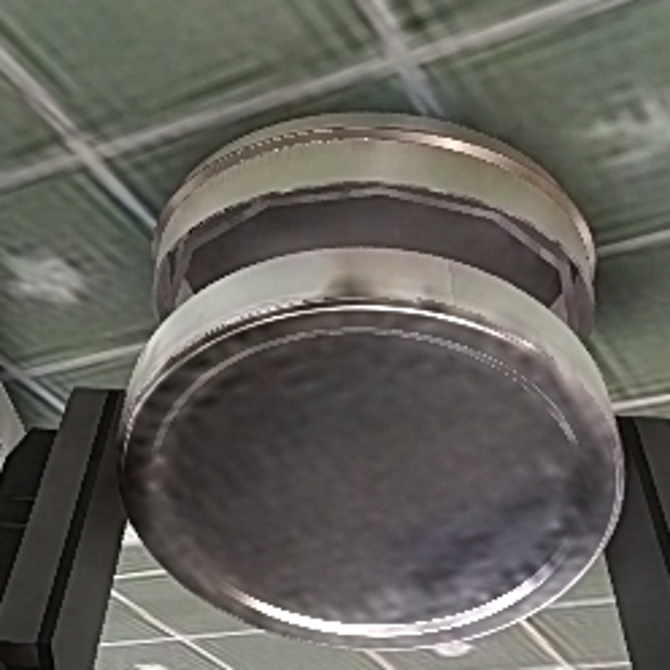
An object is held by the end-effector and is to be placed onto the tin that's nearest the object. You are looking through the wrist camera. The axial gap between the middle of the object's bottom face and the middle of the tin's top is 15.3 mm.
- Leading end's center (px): (364, 439)
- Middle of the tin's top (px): (368, 320)
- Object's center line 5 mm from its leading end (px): (364, 469)
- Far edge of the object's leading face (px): (364, 596)
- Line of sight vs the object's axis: 48.3°
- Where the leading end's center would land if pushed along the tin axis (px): (365, 339)
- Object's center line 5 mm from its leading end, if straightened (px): (363, 475)

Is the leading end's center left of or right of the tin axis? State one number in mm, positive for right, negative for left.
-0.5

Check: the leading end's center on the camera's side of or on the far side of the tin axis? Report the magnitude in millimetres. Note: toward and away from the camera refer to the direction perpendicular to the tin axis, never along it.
Far side, 5.4 mm

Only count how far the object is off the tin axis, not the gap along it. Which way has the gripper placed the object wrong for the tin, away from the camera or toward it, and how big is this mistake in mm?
Away from the camera, 5.4 mm.

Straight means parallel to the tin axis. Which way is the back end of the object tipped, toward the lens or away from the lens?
Toward the lens

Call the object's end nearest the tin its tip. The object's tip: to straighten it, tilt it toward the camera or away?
Toward, by 16.4°.
